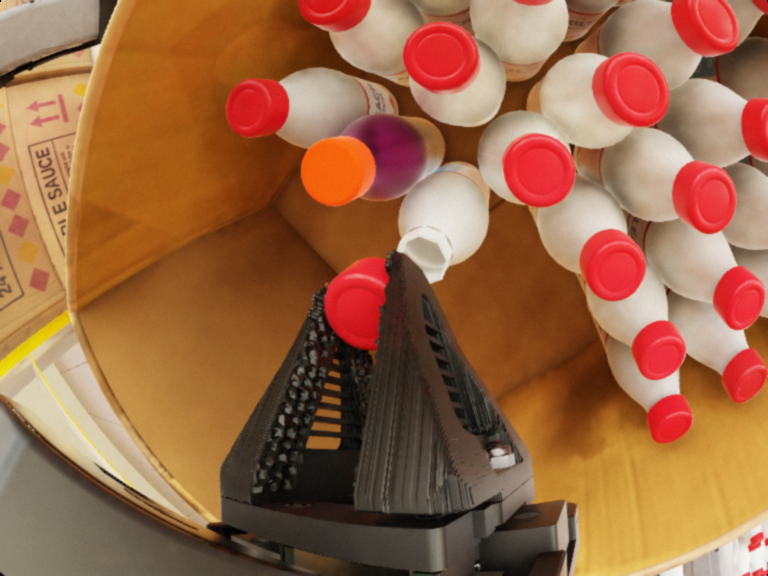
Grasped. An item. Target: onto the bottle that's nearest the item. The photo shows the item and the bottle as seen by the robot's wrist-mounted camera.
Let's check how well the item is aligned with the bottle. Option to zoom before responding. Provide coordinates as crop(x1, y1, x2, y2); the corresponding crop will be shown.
crop(310, 210, 500, 400)
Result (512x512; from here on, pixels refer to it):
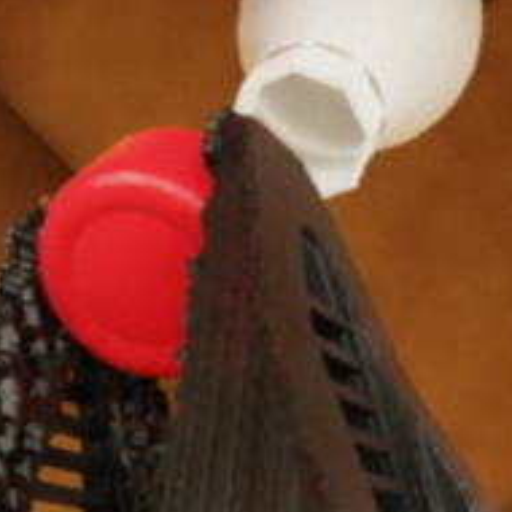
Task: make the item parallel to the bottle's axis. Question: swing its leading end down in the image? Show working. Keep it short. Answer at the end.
Leading end at [181, 234]
10 mm back along its center line: [151, 266]
If it were straight, that would be at [154, 272]
The difference has a component of 5.4 px up in the image
At about 6.92 px/mm, that's 5.4 / 6.92 = 0.8 mm
Its rear end leans asin(0.8 / 10) = 5° that way, so its leading end points down in the image
Answer: No
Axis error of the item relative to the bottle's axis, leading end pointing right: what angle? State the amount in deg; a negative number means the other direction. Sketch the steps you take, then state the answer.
Leading end at [181, 234]
10 mm back along its center line: [151, 266]
If it were straight, that would be at [154, 272]
The difference has a component of 3.1 px left
At about 7.77 px/mm, that's 3.1 / 7.77 = 0.4 mm
Its rear end leans asin(0.4 / 10) = 2° that way, so its leading end points right
Answer: 2
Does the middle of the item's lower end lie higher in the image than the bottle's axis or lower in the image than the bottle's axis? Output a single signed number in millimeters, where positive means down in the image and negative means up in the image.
2.9
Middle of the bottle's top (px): [299, 136]
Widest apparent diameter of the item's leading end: 222 px
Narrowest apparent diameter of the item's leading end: 187 px
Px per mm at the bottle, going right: 6.3
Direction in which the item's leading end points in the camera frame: [0.34, -0.37, 0.86]
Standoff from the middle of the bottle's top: 30.1 mm
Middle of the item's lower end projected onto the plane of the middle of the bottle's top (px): [242, 145]
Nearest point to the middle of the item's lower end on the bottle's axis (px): [250, 225]
